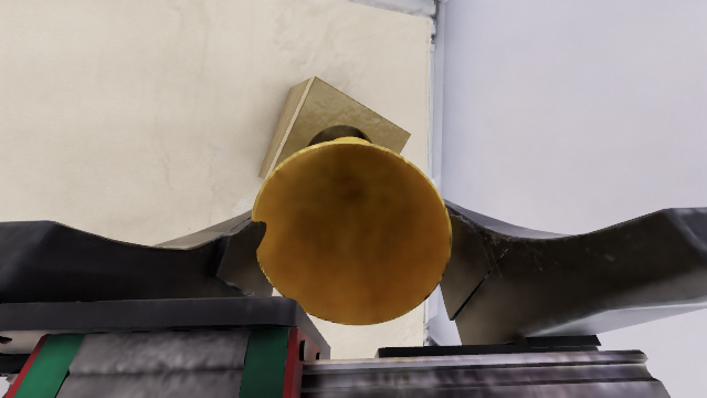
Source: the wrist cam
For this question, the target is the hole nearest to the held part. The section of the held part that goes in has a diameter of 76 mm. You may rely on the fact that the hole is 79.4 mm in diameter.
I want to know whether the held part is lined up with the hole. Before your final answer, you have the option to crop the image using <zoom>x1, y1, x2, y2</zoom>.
<zoom>290, 50, 560, 320</zoom>
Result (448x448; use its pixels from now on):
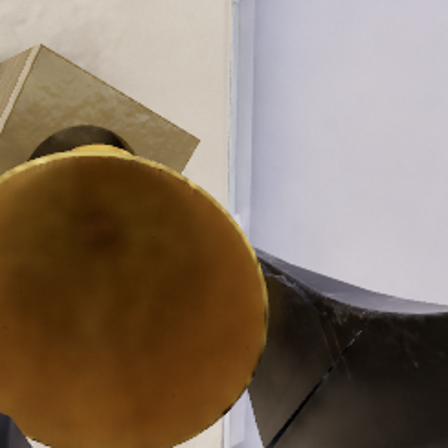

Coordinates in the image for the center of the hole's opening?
(84, 189)

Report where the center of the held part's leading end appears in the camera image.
(97, 207)

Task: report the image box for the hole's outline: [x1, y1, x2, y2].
[21, 125, 143, 247]

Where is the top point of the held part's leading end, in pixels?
(97, 144)

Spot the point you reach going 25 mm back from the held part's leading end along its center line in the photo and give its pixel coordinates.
(98, 214)

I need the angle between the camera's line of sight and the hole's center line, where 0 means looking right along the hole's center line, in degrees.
19

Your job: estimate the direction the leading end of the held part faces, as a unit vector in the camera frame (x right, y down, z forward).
[-0.03, -0.26, 0.97]

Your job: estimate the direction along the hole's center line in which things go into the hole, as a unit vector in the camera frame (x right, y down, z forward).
[-0.26, -0.37, 0.89]

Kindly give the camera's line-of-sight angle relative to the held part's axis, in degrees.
10

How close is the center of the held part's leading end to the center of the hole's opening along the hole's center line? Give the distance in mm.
Unclear at this size: about 0 to 21 mm. A closer look would help.

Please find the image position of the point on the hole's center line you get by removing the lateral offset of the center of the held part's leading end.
(88, 194)

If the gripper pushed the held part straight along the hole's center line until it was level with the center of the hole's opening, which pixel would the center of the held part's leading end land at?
(93, 201)

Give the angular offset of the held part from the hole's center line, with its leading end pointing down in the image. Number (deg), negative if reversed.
8

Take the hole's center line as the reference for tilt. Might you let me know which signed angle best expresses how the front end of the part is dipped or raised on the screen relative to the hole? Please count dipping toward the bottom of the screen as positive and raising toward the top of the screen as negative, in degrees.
+8°

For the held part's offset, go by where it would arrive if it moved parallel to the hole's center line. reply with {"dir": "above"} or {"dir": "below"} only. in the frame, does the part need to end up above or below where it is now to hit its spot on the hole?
{"dir": "above"}

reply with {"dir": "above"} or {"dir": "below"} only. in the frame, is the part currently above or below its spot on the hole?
{"dir": "below"}

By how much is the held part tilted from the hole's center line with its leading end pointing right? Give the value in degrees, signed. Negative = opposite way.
13

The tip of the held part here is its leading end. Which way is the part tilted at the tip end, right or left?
Right

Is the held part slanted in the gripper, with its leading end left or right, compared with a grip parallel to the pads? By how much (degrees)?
1 deg left
